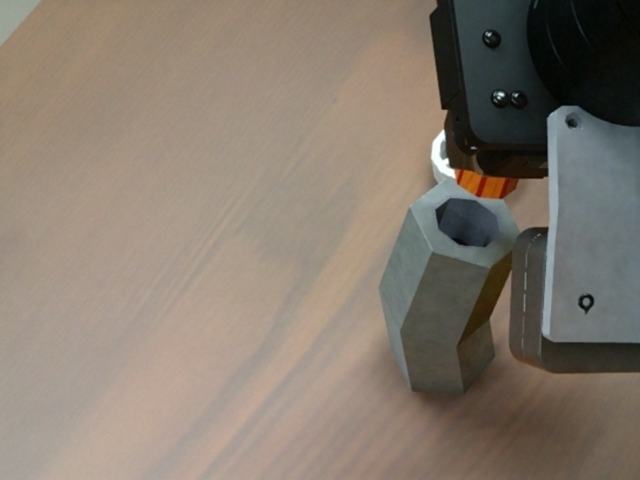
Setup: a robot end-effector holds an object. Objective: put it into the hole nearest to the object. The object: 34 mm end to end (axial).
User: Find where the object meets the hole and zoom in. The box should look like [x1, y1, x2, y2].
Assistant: [400, 130, 540, 270]
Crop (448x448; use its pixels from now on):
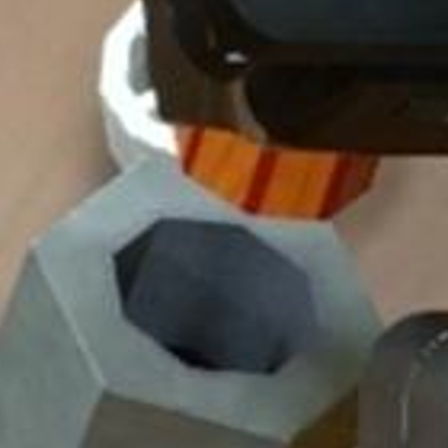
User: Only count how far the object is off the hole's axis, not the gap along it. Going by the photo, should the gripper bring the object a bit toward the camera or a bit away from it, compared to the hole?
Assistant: A bit toward the camera, 1.9 mm.
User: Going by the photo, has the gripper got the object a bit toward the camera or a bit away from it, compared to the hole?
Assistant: A bit away from the camera, 1.9 mm.
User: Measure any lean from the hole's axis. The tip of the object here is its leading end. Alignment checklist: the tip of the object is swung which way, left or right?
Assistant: right
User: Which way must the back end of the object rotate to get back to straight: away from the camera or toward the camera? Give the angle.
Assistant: Toward the camera, 6°
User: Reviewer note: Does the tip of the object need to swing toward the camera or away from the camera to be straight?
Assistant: The tip needs to swing 6° away from the camera.
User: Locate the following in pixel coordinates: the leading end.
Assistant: [267, 157]
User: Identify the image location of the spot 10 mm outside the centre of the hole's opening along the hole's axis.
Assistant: [242, 233]
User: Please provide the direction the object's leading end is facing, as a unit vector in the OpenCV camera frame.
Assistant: [-0.22, 0.75, 0.63]
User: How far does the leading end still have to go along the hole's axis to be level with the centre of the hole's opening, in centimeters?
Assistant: 1.99 cm
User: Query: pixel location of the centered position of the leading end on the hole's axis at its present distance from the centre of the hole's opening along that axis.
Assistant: [268, 170]
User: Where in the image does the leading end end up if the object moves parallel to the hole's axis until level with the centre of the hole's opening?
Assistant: [216, 282]
